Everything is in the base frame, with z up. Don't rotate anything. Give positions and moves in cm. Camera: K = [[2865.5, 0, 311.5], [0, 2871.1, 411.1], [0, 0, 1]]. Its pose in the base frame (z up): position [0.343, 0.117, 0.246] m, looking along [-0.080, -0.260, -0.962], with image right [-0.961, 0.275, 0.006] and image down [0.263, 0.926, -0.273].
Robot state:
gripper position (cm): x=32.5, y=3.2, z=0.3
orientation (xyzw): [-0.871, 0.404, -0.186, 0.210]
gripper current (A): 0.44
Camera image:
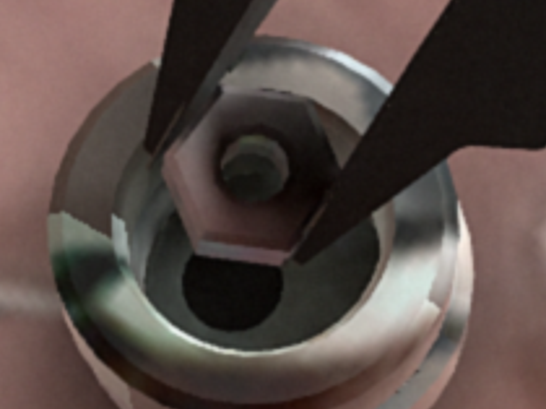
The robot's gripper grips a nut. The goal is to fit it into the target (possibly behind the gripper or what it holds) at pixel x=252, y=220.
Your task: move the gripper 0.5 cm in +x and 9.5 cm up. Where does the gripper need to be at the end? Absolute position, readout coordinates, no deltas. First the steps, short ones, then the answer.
Now at x=32.5, y=3.2, z=0.3
Move by x=0.5, y=0.0, z=9.5
x: 32.5 + 0.5 = 33.0
y: 3.2 + 0.0 = 3.2
z: 0.3 + 9.5 = 9.8
So: x=33.0, y=3.2, z=9.8

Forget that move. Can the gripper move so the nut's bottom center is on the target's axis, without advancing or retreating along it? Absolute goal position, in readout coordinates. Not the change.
x=32.5, y=3.4, z=0.3
